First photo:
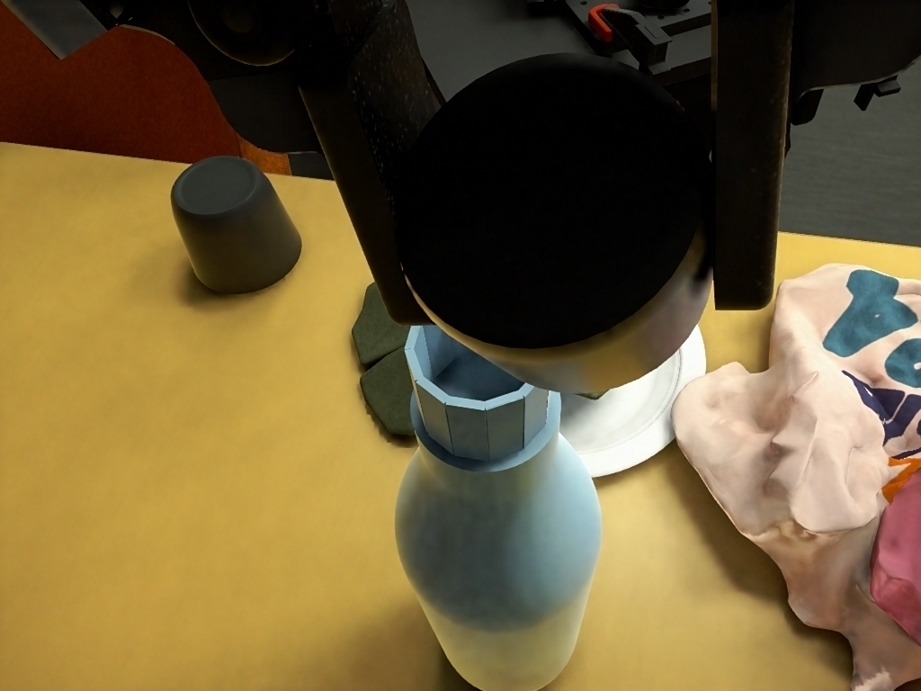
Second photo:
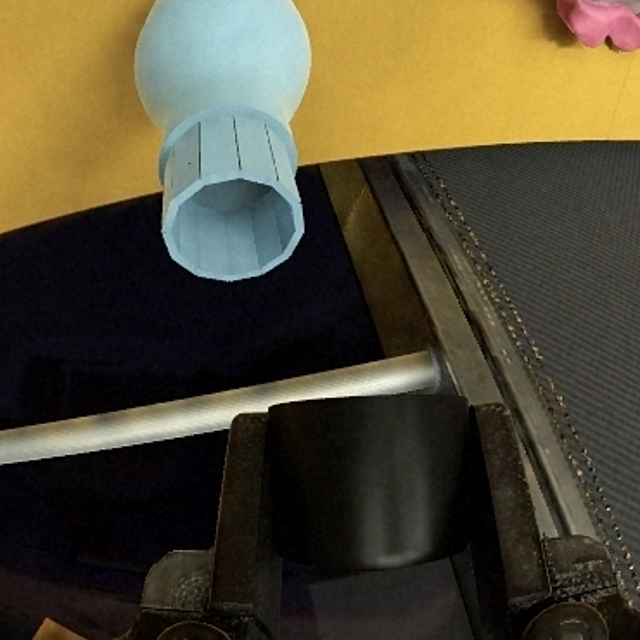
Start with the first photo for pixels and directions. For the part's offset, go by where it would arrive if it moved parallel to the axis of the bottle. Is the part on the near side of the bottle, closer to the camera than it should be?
Yes

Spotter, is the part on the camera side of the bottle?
Yes

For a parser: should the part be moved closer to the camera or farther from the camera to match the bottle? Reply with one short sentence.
It should be moved farther from the camera.

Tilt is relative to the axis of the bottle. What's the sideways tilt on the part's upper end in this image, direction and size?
Left, 14°

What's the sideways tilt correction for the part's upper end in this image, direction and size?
Right, 14°

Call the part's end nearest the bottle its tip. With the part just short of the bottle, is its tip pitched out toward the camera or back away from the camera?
Back away from the camera

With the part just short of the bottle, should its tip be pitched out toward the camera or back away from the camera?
Out toward the camera

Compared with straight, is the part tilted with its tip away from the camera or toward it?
It's tilted with its tip away from the camera.

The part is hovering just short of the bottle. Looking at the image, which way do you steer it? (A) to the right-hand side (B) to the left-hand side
B
